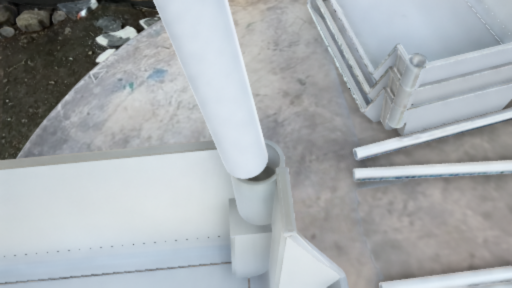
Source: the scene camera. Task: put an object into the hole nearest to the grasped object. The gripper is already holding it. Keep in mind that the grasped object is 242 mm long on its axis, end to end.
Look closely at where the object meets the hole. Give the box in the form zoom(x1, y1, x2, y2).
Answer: zoom(140, 40, 330, 230)
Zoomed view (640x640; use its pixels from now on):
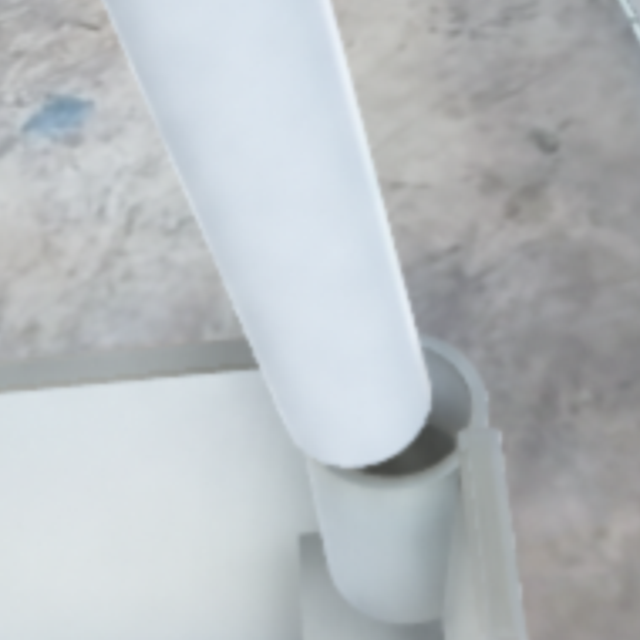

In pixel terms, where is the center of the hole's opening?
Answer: (392, 407)

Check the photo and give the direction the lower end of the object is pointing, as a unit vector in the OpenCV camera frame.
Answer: [0.15, 0.53, 0.83]

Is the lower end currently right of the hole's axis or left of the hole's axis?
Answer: Left

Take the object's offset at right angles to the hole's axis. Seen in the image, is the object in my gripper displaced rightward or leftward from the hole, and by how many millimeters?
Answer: Leftward, 3 mm

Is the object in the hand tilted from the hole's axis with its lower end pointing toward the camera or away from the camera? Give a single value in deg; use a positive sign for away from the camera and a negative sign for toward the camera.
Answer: 0.7

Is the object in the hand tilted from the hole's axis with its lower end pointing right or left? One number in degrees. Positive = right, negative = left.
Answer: 5.7

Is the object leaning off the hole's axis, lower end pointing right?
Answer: Yes
